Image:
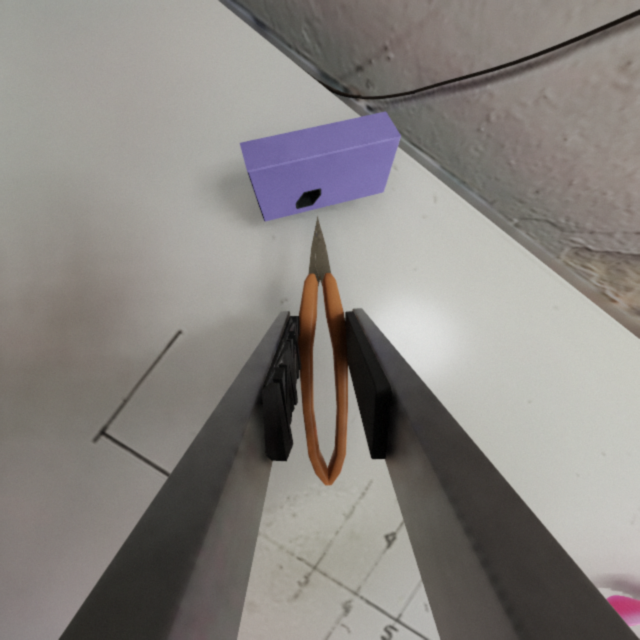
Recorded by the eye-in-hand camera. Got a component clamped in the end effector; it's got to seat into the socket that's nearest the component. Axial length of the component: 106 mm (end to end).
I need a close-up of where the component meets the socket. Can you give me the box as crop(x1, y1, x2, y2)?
crop(240, 150, 370, 280)
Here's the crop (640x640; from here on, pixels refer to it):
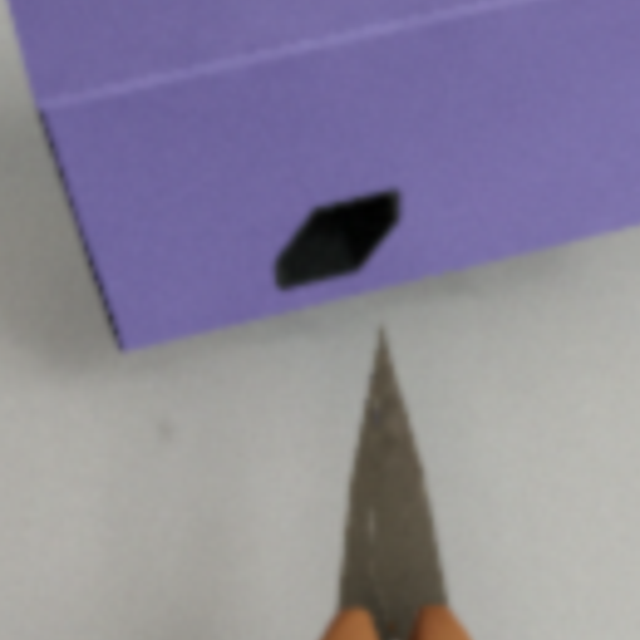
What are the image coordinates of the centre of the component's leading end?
[380, 328]
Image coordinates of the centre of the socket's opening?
[336, 241]
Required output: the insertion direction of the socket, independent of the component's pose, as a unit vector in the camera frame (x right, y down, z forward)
[-0.29, -0.91, 0.30]
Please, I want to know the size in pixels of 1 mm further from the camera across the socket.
8.8
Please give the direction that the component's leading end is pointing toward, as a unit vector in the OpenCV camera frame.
[-0.04, -0.99, 0.12]
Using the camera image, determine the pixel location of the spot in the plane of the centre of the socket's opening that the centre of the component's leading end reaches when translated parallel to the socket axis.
[342, 225]
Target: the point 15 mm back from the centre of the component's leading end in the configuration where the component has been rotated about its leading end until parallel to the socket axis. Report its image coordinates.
[431, 464]
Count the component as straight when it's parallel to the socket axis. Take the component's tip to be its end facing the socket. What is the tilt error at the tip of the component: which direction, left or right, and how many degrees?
Right, 17°
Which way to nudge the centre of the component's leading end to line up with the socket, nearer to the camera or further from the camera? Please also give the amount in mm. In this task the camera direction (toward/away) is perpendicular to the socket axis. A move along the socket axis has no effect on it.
1.3 mm further
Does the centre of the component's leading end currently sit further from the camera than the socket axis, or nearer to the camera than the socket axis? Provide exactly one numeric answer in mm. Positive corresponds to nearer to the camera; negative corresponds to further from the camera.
+1.3
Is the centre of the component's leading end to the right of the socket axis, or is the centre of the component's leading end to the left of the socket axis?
right
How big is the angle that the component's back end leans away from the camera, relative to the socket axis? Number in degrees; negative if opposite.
+8
